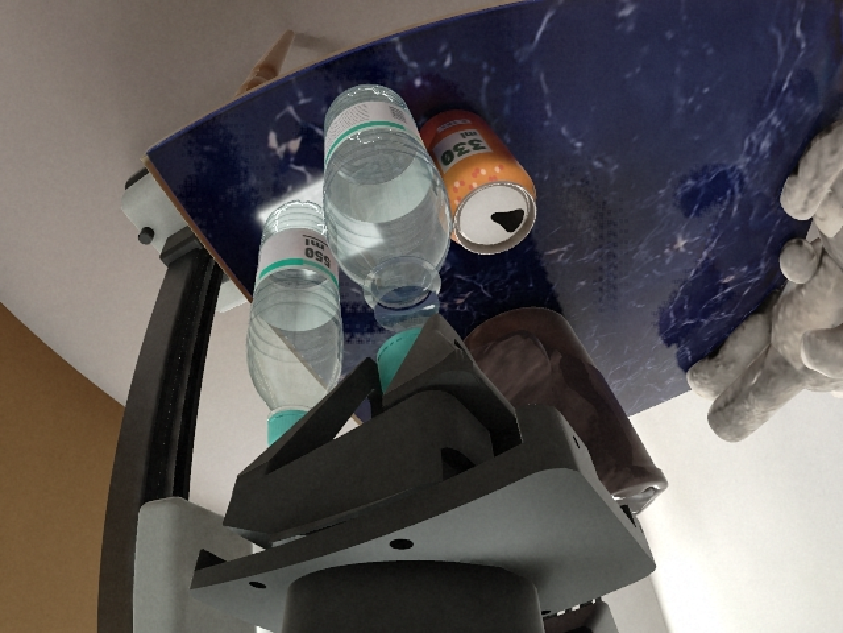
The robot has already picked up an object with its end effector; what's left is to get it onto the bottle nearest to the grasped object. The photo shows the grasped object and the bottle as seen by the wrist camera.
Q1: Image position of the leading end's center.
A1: [416, 354]

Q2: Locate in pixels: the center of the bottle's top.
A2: [402, 288]

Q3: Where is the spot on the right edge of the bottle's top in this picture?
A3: [441, 280]

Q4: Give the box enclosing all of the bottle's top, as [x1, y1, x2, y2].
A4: [363, 258, 440, 316]

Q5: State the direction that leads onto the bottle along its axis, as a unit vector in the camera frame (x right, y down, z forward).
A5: [-0.18, -0.72, 0.67]

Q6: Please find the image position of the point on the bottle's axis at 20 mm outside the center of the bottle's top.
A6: [410, 324]

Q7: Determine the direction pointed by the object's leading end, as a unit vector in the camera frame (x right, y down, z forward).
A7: [-0.18, -0.71, 0.68]

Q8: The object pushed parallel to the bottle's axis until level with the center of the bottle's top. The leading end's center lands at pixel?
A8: [406, 310]

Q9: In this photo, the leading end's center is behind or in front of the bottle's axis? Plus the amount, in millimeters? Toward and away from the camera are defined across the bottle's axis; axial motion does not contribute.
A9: Behind, 13.2 mm

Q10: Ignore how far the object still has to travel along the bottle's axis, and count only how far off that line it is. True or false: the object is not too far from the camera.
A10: False
